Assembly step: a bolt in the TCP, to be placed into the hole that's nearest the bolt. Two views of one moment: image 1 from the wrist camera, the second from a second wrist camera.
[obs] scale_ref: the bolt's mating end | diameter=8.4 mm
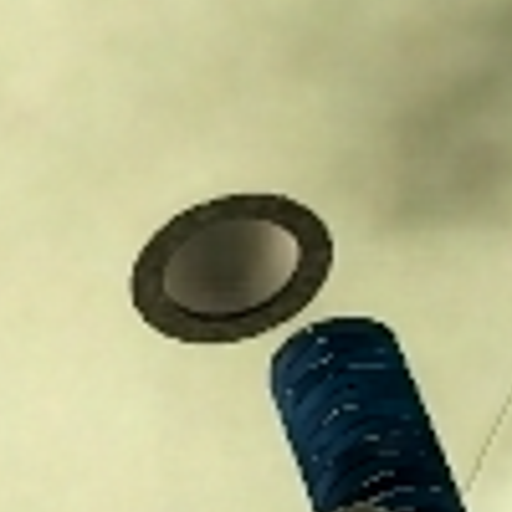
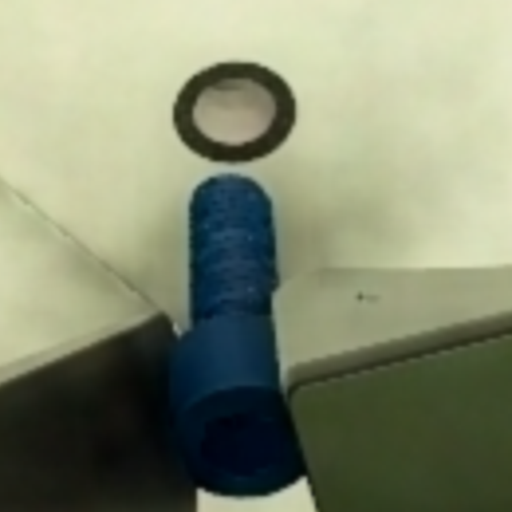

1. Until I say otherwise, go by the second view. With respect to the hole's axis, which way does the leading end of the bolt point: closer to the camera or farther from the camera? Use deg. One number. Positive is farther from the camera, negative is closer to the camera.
0.1
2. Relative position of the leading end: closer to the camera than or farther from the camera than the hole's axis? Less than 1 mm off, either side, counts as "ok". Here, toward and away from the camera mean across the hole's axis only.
Farther
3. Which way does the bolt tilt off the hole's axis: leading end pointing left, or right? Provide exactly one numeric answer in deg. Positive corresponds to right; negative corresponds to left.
0.7
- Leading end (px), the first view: (331, 358)
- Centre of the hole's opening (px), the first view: (232, 271)
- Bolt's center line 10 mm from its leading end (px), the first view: (376, 485)
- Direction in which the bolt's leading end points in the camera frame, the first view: [-0.27, -0.62, 0.73]
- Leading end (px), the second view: (230, 205)
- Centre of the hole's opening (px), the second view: (235, 113)
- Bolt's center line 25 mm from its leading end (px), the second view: (245, 407)
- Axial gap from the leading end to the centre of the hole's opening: 10 mm
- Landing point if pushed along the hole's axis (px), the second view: (224, 144)
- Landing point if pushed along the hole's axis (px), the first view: (293, 248)
